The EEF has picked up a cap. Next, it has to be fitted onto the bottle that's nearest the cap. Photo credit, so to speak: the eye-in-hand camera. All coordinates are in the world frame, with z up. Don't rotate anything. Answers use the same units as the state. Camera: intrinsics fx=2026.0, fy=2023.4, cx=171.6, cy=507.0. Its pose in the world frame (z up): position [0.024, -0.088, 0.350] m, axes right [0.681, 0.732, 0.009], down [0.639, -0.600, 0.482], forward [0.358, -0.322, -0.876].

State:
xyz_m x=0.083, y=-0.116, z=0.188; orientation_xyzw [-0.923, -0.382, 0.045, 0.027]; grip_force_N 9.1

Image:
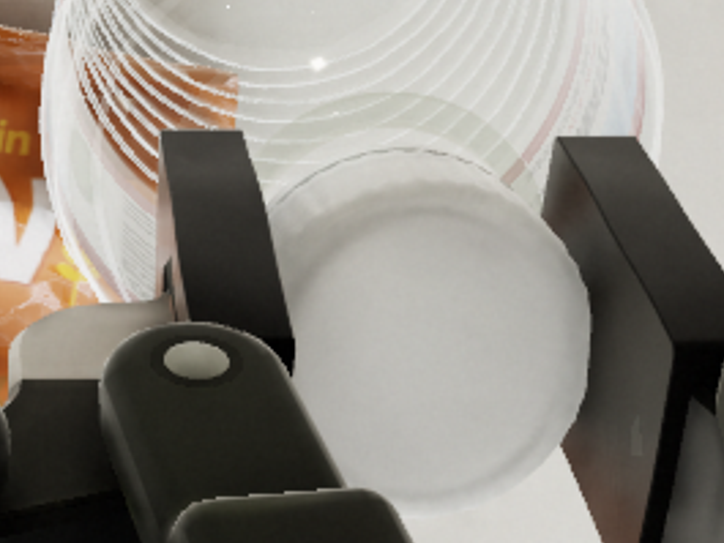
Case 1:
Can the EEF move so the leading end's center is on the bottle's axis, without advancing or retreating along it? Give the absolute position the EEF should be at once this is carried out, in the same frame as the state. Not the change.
x=0.083, y=-0.116, z=0.188
